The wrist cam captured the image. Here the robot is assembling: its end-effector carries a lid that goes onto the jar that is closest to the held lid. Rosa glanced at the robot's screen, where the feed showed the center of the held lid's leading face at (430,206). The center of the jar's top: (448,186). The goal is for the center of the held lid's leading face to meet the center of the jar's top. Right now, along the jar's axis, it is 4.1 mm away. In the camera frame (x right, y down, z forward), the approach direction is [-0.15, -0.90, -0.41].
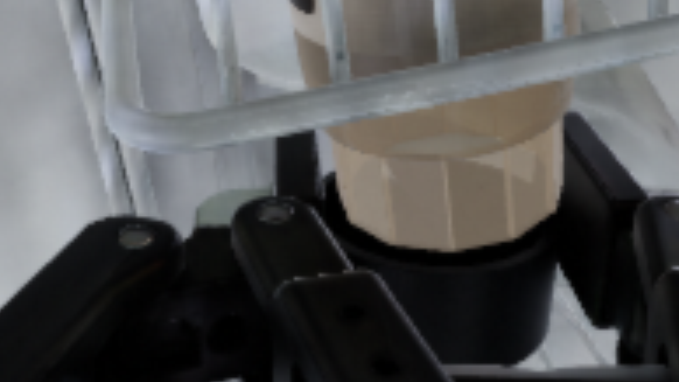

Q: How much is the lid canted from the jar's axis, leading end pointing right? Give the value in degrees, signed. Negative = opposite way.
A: 7
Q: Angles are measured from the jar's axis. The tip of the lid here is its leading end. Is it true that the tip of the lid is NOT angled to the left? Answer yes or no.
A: yes
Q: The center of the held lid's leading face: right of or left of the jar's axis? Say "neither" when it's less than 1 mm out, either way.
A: left
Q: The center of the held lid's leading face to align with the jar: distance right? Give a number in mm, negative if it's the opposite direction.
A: 3.3
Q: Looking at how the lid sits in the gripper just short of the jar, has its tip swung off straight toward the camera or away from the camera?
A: Its tip has swung 6° away from the camera.
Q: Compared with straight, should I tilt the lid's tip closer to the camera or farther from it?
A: Closer to the camera.
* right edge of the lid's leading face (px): (559,213)
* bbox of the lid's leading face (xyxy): [305, 153, 561, 274]
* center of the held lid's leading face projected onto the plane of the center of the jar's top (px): (428,186)
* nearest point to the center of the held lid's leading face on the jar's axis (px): (449,206)
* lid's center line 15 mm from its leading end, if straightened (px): (436,275)
